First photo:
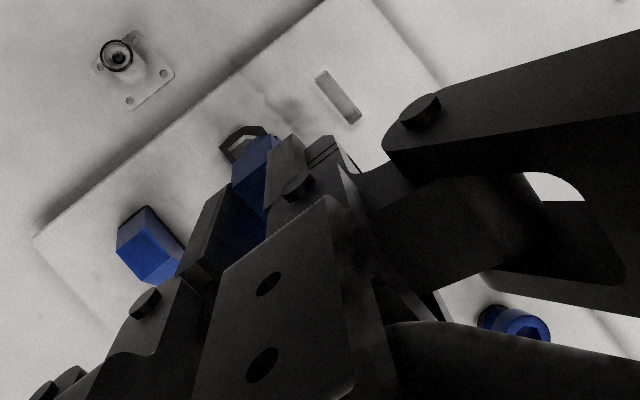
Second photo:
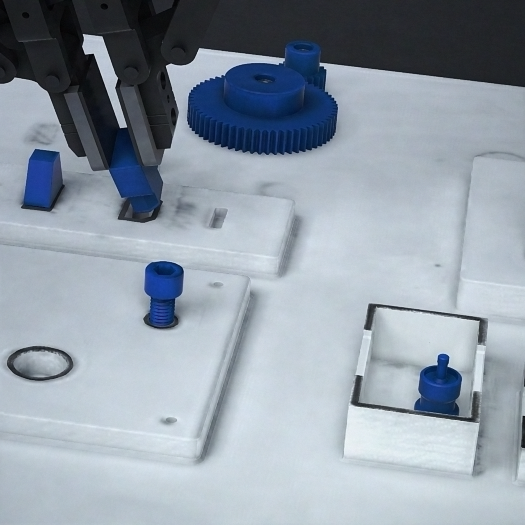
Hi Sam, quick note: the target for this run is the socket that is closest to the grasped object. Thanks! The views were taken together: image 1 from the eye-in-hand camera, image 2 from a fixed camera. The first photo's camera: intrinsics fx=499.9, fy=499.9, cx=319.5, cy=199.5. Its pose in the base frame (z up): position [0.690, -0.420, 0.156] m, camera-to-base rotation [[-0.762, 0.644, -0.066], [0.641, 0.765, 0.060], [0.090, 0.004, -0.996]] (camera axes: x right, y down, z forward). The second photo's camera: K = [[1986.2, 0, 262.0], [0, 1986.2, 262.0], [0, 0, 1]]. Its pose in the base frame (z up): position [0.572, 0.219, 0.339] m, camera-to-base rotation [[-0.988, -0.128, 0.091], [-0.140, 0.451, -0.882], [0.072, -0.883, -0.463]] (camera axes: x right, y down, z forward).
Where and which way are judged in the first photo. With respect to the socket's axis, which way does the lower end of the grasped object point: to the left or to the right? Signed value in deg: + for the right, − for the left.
-2

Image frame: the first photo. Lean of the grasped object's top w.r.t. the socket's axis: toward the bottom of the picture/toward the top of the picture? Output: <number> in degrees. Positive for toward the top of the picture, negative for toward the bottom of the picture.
-28
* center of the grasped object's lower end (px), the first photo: (277,160)
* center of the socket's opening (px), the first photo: (261,162)
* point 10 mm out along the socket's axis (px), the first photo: (260,160)
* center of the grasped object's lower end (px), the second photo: (149,194)
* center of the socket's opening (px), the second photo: (141,208)
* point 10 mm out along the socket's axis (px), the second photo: (142,183)
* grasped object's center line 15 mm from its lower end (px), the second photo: (137,166)
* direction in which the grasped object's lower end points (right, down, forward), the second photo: [0.26, 0.65, 0.72]
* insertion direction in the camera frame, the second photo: [-0.07, 0.88, 0.46]
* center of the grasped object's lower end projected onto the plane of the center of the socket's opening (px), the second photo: (149,212)
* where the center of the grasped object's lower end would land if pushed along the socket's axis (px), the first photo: (277,162)

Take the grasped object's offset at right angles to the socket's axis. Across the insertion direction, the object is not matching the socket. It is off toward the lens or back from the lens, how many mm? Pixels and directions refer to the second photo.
Toward the lens, 3.4 mm.

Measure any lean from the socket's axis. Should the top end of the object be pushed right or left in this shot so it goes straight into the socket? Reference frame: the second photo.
Right.

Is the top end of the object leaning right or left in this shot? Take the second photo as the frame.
Left.
